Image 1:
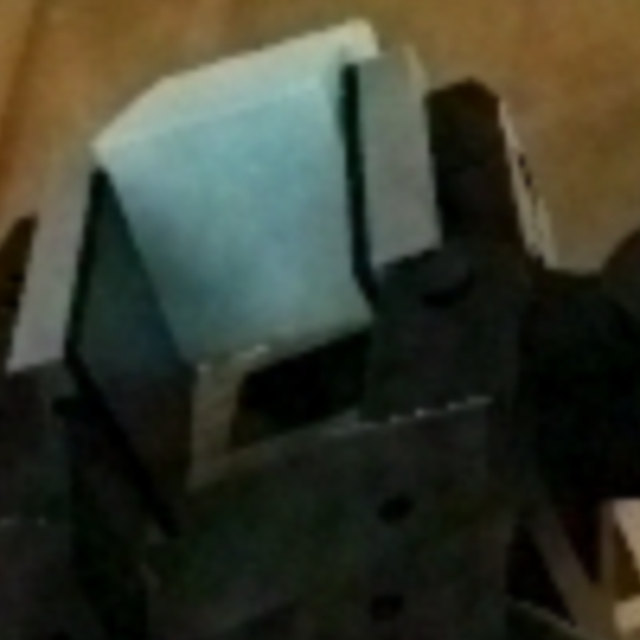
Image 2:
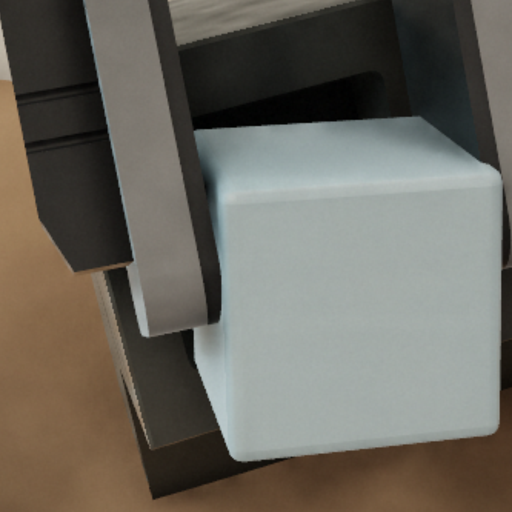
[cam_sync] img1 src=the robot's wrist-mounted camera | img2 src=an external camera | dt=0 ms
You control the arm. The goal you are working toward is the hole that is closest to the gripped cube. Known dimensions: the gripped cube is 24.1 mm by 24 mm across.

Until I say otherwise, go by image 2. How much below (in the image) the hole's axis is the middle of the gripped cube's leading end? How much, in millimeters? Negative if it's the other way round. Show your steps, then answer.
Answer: Leading end at [310, 240], hole at [285, 222]
Gap along the axis ≈ 8.0 mm
Pushed straight in, it lands at [291, 218]
Its miss has a component of 3.0 px toward the top of the picture
Scale that way ≈ 9.34 px/mm
Offset = 3.0 / 9.34 = 0.3 mm
Final answer: -0.3
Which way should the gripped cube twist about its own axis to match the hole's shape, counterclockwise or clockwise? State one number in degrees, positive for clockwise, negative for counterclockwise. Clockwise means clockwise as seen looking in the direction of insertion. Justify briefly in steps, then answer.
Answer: Across its leading end, its midline runs from [188, 250] to [428, 231]
Matched to the hole, that would run from [191, 272] to [426, 209]
So it's rolled about 11° clockwise
Final answer: -11
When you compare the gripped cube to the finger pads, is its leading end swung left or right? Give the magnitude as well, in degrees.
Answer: 0°
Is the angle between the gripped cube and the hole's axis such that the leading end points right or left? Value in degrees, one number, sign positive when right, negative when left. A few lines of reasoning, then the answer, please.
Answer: Leading end at [310, 240]
20 mm back along its center line: [357, 304]
If it were straight, that would be at [368, 306]
The difference has a component of 11.2 px left
At about 11.21 px/mm, that's 11.2 / 11.21 = 1.0 mm
Its rear end leans asin(1.0 / 20) = 3° that way, so its leading end points right
Final answer: 3
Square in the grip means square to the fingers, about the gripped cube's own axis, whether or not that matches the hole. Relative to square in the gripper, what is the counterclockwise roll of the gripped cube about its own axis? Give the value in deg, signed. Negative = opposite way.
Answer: -6
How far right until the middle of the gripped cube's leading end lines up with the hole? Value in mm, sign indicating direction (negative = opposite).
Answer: -0.6
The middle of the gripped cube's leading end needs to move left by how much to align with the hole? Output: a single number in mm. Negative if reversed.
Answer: 0.6
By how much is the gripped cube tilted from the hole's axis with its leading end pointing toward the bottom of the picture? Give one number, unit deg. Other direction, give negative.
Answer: 1
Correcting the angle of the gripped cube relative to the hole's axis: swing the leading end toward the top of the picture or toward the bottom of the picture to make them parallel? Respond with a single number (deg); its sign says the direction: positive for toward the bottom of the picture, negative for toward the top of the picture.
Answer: -1
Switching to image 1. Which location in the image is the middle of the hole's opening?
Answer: [354, 368]
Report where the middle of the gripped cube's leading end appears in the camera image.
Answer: [317, 300]
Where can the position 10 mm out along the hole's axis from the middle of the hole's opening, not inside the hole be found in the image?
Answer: [315, 279]
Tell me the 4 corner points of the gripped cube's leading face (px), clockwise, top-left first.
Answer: [236, 289], [448, 231], [409, 312], [175, 373]
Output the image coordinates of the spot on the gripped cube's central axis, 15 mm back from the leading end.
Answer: [264, 163]
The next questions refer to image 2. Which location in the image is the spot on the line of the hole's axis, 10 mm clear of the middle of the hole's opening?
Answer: [309, 250]
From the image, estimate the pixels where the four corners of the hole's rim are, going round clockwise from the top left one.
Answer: [130, 133], [381, 67], [427, 302], [191, 373]
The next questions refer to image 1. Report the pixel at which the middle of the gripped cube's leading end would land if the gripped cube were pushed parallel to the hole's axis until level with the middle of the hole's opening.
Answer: [348, 371]
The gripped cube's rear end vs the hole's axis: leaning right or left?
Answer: Right
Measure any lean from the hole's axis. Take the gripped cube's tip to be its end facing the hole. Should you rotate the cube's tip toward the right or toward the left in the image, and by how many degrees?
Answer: Toward the right, 2°
